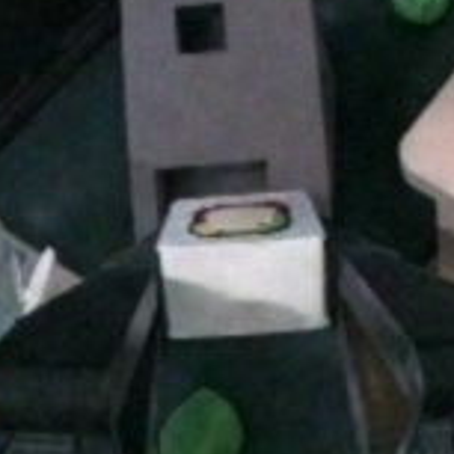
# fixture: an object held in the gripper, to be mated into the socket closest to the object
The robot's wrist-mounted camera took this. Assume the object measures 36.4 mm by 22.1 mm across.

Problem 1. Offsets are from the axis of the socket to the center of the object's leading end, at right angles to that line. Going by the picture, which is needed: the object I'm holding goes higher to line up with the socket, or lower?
higher

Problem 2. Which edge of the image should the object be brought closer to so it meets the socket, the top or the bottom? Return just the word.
top

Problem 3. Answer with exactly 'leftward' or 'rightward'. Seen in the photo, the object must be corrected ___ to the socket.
leftward

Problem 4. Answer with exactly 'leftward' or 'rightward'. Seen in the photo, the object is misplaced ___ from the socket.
rightward

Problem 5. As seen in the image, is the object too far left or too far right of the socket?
Too far right

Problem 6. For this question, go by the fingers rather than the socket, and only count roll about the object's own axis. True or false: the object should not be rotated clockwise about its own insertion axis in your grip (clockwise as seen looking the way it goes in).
False

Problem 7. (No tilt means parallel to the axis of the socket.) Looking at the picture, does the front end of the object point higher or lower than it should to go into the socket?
higher

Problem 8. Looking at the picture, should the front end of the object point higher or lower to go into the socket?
lower

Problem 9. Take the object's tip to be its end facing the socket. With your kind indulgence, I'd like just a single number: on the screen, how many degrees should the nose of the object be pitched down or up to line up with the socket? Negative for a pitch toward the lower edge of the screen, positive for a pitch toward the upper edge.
-13°
